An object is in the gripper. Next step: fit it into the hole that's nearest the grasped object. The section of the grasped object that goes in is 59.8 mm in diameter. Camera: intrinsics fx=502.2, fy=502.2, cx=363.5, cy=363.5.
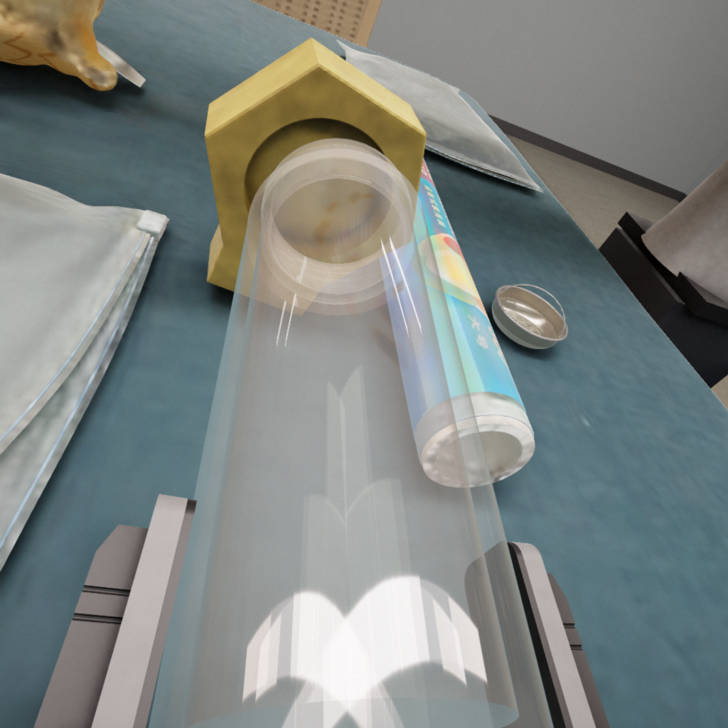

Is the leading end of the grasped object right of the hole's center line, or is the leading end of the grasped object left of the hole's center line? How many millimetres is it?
right, 5.8 mm

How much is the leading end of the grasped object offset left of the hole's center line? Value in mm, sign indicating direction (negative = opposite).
-5.8

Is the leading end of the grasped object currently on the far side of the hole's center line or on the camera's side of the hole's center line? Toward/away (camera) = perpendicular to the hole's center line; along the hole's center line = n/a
far side

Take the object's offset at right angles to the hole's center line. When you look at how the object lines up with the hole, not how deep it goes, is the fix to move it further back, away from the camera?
No

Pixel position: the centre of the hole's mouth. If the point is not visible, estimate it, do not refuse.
(319, 195)

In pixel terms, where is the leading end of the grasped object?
(337, 209)

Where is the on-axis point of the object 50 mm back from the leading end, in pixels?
(339, 285)

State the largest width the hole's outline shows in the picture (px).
149 px

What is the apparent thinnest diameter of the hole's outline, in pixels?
139 px

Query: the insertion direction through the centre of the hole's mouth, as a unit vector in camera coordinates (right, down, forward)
[-0.15, -0.72, 0.67]

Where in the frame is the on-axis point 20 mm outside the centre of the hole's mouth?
(324, 221)

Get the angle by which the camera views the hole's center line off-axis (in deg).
28.5 deg

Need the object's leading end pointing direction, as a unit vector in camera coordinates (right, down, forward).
[-0.05, -0.73, 0.68]

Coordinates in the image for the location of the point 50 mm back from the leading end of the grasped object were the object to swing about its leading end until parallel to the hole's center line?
(354, 284)

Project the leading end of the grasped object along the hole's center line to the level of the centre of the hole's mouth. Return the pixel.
(336, 203)
